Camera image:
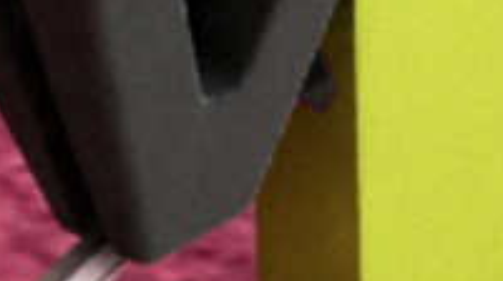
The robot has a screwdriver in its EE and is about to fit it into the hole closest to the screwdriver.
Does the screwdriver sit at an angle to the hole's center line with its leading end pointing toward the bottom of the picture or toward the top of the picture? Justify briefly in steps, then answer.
Leading end at [280, 87]
20 mm back along its center line: [132, 227]
If it were straight, that would be at [112, 177]
The difference has a component of 54.0 px toward the bottom of the picture
At about 11.83 px/mm, that's 54.0 / 11.83 = 4.6 mm
Its tail end leans asin(4.6 / 20) = 13° that way, so its leading end points toward the top of the picture
Answer: up
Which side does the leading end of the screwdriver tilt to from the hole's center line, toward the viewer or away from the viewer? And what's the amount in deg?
toward, 5 degrees
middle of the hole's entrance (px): [308, 76]
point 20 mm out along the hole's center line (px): [141, 164]
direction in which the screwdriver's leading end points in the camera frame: [0.66, -0.60, 0.45]
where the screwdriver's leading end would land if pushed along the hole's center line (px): [307, 73]
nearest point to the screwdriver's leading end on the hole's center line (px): [281, 90]
